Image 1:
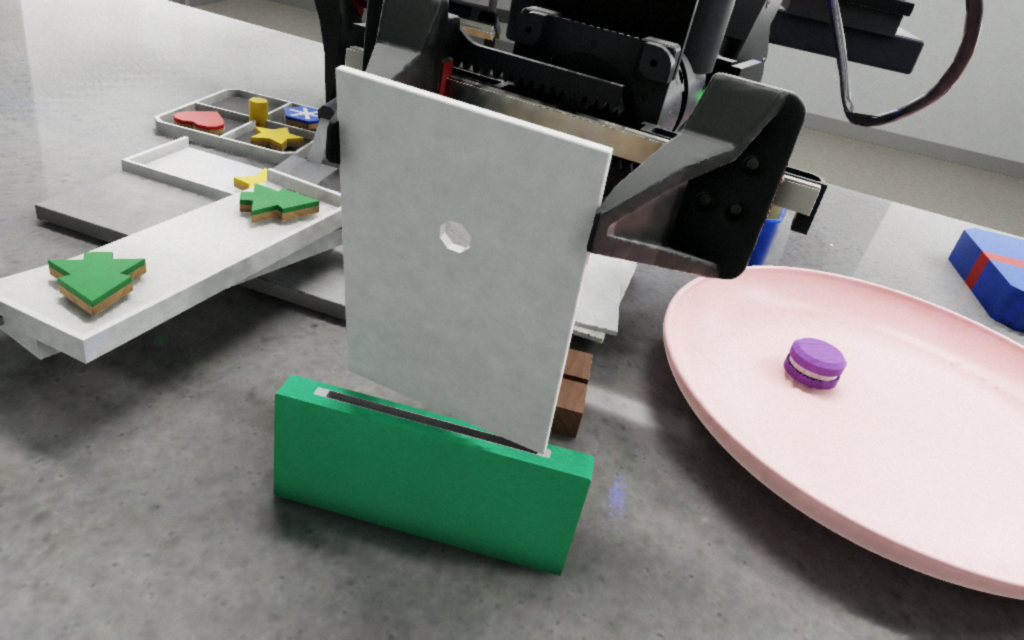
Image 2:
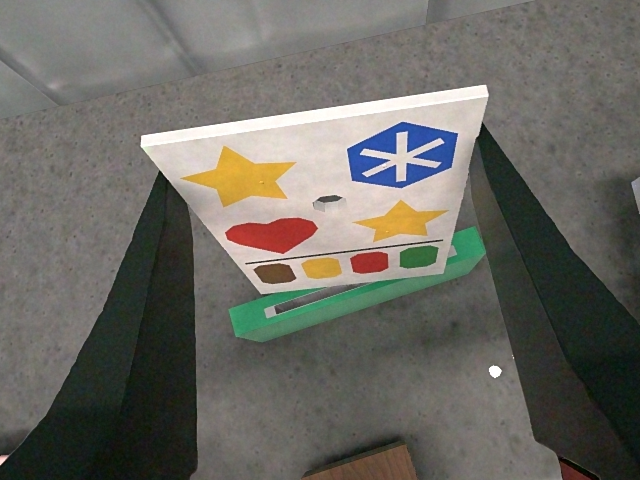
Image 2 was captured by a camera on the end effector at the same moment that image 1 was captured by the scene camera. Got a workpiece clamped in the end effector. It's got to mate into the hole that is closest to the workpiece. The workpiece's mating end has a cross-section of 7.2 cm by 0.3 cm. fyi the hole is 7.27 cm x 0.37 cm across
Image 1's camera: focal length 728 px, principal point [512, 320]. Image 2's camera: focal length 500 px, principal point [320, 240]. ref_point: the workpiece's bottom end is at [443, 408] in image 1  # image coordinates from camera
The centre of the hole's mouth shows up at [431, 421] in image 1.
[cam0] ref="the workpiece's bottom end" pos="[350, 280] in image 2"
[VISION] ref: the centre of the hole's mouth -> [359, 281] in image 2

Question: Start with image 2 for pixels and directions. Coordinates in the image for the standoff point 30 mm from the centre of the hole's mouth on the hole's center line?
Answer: [355, 267]

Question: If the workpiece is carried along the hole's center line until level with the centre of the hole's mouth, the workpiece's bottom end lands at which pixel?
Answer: [351, 283]

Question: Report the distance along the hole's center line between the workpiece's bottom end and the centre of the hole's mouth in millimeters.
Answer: 7.0 mm

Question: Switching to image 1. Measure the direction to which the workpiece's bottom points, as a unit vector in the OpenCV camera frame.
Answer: [-0.11, 0.76, 0.64]

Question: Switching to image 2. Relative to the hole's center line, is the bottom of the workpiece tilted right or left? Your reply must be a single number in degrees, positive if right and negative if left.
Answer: 1

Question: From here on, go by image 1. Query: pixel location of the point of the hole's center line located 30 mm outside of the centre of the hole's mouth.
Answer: [443, 347]

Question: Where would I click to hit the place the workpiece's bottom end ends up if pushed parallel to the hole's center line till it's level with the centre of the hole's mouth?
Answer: [441, 425]

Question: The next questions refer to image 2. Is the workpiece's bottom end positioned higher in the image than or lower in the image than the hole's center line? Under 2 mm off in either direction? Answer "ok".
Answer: ok

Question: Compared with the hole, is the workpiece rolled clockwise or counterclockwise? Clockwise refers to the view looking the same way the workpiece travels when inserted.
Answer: Clockwise

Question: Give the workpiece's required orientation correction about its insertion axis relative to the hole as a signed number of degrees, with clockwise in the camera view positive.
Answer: -12°

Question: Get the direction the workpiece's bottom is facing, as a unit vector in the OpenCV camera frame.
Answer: [0.14, 0.40, 0.91]

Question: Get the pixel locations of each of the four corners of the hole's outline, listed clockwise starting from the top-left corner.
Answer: [273, 305], [443, 248], [446, 257], [276, 314]

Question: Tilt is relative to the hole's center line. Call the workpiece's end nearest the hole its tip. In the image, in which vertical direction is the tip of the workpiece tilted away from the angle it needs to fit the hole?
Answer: Down

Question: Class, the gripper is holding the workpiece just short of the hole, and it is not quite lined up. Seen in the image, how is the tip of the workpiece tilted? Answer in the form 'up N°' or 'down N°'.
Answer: down 9°

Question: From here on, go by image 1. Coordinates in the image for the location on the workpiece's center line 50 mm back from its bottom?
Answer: [453, 287]

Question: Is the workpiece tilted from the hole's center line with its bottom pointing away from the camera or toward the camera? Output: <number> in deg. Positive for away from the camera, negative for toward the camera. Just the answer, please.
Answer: 8

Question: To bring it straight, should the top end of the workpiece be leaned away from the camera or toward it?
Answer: Lean it 8 degrees away from the camera.
